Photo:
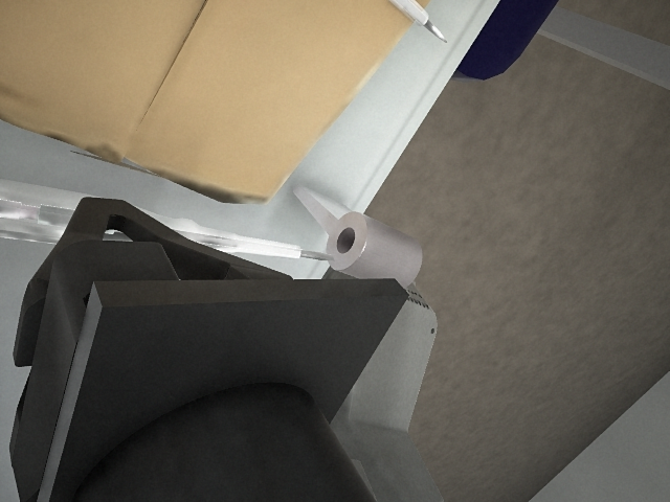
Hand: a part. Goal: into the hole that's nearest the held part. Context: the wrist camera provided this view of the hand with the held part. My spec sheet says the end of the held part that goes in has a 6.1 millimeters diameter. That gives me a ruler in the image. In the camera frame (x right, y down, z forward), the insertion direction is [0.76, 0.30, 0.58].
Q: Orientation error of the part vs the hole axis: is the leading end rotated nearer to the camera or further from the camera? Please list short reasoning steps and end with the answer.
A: If it were straight, the part would be seen about 54° from end-on
It's seen about 60° from end-on
Its rear end leans 60 - 54 = 6° further from the camera, so its leading end points nearer to the camera
Answer: nearer

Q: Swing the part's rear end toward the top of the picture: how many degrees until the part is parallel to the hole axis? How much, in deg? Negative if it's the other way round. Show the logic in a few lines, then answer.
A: Leading end at (332, 258)
50 mm back along its center line: (219, 241)
If it were straight, that would be at (230, 218)
The difference has a component of 25.2 px toward the bottom of the picture
At about 2.66 px/mm, that's 25.2 / 2.66 = 9.5 mm
Its rear end leans asin(9.5 / 50) = 11° that way, so its leading end points toward the top of the picture
Answer: 11

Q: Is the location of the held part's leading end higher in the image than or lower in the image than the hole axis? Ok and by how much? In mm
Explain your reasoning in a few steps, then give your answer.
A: Leading end at (332, 258), hole at (345, 240)
Gap along the axis ≈ 4.5 mm
Pushed straight in, it lands at (340, 261)
Its miss has a component of 21.0 px toward the bottom of the picture
Scale that way ≈ 2.3 px/mm
Offset = 21.0 / 2.3 = 9.1 mm
Answer: lower, 9.1 mm
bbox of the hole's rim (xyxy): [336, 227, 355, 253]
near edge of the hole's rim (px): (353, 243)
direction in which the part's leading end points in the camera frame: [0.86, 0.13, 0.49]
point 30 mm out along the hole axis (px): (290, 217)
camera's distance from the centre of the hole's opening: 22.7 cm
